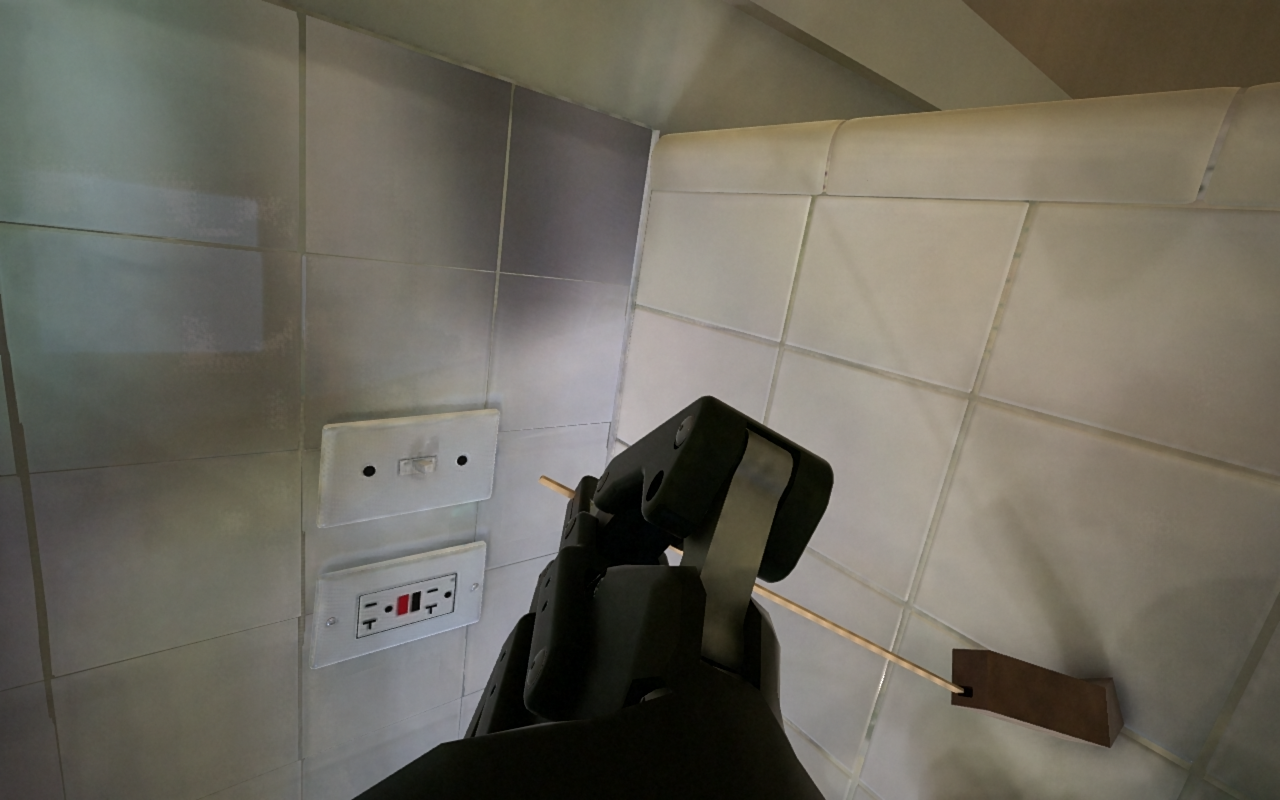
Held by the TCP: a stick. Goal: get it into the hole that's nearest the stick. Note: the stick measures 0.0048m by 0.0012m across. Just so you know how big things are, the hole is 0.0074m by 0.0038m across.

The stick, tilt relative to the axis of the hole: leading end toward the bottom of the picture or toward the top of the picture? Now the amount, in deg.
Down, 8°
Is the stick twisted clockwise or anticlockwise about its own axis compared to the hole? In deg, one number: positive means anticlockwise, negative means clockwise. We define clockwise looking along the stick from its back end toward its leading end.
8
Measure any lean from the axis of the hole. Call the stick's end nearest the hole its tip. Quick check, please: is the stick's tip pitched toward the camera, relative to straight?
No
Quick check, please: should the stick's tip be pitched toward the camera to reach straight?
Yes
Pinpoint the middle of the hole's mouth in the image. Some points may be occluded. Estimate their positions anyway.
(965, 691)
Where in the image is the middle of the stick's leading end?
(959, 690)
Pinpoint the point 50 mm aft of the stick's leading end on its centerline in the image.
(855, 638)
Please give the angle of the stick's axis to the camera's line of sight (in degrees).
44°
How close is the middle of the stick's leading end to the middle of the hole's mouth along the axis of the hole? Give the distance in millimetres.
2.5 mm
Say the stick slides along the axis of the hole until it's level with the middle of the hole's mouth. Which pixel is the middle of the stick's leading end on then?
(965, 692)
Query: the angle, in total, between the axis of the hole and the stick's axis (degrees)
9°
